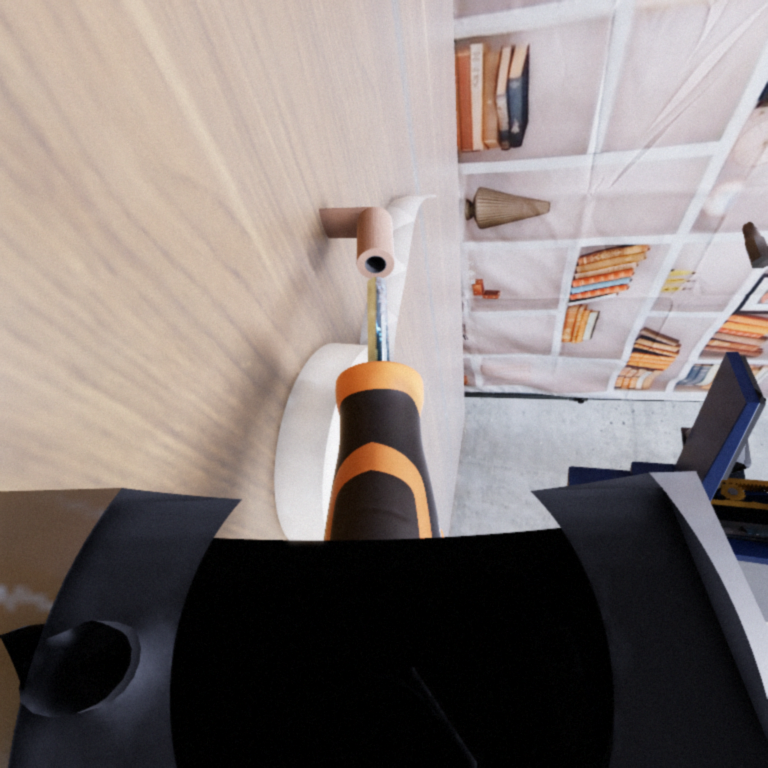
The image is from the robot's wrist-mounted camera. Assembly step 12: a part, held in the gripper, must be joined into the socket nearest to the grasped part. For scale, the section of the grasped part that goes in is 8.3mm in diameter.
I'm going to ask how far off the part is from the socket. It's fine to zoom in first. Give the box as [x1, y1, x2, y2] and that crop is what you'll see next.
[320, 250, 430, 360]
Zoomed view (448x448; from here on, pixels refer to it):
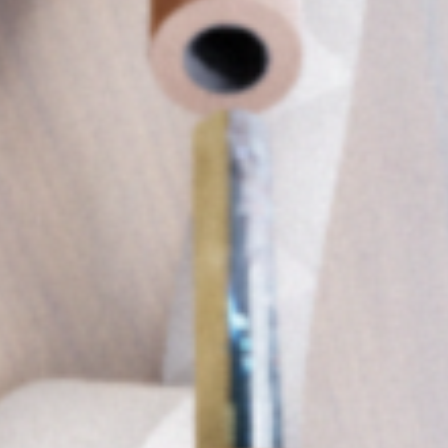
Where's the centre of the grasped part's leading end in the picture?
[231, 136]
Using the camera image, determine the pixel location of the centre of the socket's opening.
[226, 59]
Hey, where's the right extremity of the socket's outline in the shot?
[267, 59]
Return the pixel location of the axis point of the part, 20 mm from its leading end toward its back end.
[235, 285]
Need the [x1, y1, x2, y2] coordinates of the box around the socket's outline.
[185, 26, 267, 92]
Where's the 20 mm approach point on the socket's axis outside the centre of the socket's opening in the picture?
[229, 188]
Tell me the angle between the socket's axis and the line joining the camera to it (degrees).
39
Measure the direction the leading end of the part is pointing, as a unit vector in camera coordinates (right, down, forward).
[-0.03, -0.87, 0.49]
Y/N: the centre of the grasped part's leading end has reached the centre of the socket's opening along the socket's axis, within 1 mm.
no
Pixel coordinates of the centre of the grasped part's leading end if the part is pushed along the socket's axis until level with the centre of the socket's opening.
[229, 63]
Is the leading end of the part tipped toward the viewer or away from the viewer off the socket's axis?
toward
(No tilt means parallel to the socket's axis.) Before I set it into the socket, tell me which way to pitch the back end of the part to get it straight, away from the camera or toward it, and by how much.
Toward the camera by 4°
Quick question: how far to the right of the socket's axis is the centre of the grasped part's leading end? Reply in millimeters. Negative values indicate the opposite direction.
+0.3
